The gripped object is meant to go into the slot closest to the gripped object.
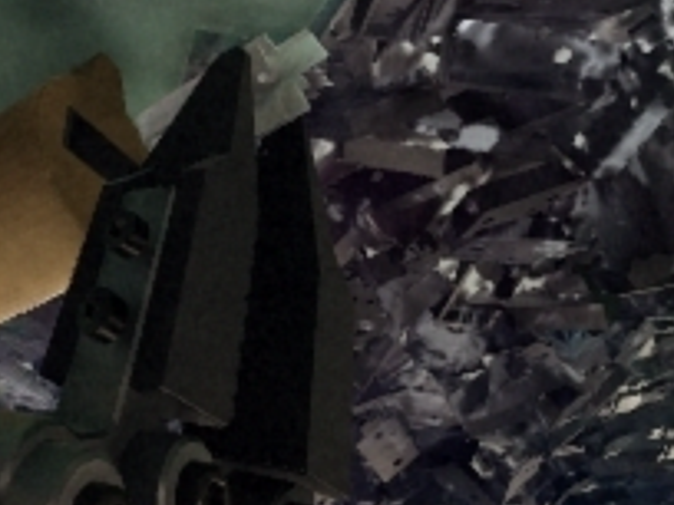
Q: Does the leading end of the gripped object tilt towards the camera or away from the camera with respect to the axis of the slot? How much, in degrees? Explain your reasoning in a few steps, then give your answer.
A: If it were straight, the gripped object would be seen about 65° from end-on
It's seen about 68° from end-on
Its rear end leans 68 - 65 = 3° away from the camera, so its leading end points towards the camera
So: 3 degrees towards
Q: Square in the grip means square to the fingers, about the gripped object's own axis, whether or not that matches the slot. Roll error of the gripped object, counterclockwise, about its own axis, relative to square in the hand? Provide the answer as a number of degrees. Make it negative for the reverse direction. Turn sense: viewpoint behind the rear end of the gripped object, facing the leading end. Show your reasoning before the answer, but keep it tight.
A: Across its leading end, its midline runs from [161, 136] to [167, 161]
Square in the fingers, that would run from [163, 137] to [166, 159]
So it's rolled about 10° counterclockwise
So: +10
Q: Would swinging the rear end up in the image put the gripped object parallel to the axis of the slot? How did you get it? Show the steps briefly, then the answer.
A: Leading end at [164, 148]
30 mm back along its center line: [287, 72]
If it were straight, that would be at [290, 79]
The difference has a component of 7.7 px up in the image
At about 5.35 px/mm, that's 7.7 / 5.35 = 1.4 mm
Its rear end leans asin(1.4 / 30) = 3° that way, so its leading end points down in the image
So: no
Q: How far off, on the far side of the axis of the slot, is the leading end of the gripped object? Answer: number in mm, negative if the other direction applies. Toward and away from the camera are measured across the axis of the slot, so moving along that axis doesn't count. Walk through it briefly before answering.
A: Leading end at [164, 148], slot at [105, 157]
Gap along the axis ≈ 13.6 mm
Pushed straight in, it lands at [113, 176]
Its miss has a component of 1.0 px towards the camera
Scale that way ≈ 2.4 px/mm
Offset = 1.0 / 2.4 = 0.4 mm
So: -0.4
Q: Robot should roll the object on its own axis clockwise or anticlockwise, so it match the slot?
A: clockwise
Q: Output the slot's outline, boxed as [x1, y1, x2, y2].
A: [68, 111, 137, 203]
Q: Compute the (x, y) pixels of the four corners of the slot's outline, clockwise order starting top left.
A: [73, 111], [137, 166], [137, 203], [68, 147]
